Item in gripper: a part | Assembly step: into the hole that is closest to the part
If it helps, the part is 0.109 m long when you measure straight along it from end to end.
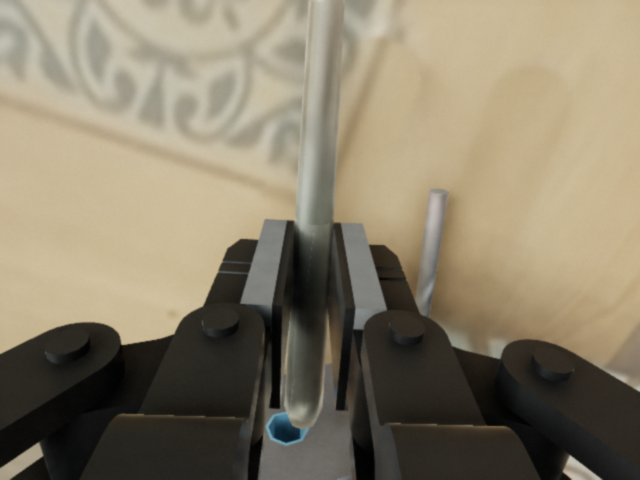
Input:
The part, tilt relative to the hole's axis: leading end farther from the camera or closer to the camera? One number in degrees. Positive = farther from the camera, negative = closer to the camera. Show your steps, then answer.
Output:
If it were straight, the part would be seen about 44° from end-on
It's seen about 44° from end-on
Its back end leans 44 - 44 = 0°
Answer: 0
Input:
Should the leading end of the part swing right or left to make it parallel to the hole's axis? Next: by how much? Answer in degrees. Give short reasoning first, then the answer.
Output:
Leading end at [302, 418]
50 mm back along its center line: [312, 258]
If it were straight, that would be at [313, 259]
The difference has a component of 1.8 px left
At about 4.29 px/mm, that's 1.8 / 4.29 = 0.4 mm
Its back end leans asin(0.4 / 50) = 0° that way
Answer: 0 deg
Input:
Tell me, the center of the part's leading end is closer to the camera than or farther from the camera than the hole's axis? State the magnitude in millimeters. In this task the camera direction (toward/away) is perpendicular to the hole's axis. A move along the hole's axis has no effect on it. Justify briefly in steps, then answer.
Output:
Leading end at [302, 418], hole at [287, 427]
Gap along the axis ≈ 8.6 mm
Pushed straight in, it lands at [301, 440]
Its miss has a component of 12.5 px closer to the camera
Scale that way ≈ 2.79 px/mm
Offset = 12.5 / 2.79 = 4.5 mm
Answer: 4.5 mm closer
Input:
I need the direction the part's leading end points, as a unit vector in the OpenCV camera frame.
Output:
[-0.06, 0.91, 0.41]
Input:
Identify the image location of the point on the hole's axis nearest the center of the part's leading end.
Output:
[288, 405]
